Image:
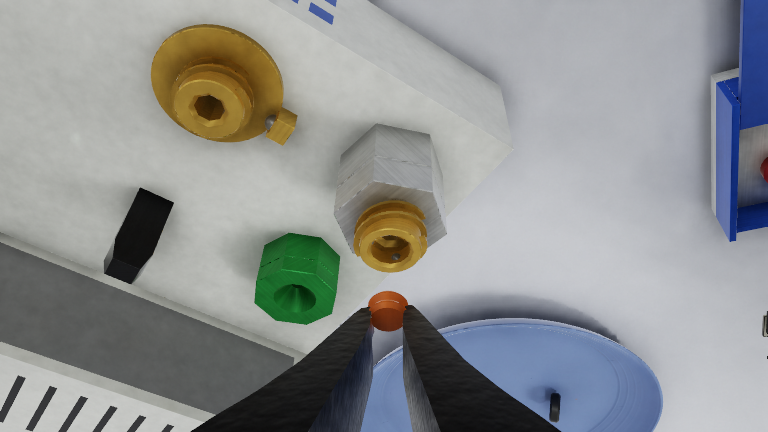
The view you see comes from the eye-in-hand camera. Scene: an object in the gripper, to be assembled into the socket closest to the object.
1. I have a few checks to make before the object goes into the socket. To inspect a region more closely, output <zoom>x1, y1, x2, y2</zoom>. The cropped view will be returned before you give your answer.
<zoom>300, 180, 460, 340</zoom>
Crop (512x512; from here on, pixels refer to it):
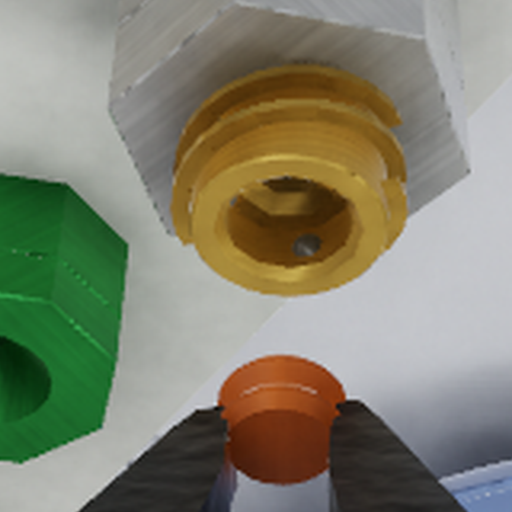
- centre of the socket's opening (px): (288, 229)
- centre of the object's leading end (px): (282, 392)
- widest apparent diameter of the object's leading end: 128 px
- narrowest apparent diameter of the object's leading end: 90 px
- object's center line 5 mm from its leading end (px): (281, 431)
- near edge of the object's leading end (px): (283, 346)
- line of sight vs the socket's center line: 45°
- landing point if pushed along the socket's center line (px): (286, 243)
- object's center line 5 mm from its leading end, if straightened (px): (281, 434)
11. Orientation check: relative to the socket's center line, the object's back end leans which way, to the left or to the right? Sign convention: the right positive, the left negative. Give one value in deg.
0
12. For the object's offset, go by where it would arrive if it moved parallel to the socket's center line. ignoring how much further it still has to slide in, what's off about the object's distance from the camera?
it's too far
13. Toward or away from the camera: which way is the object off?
Away from the camera
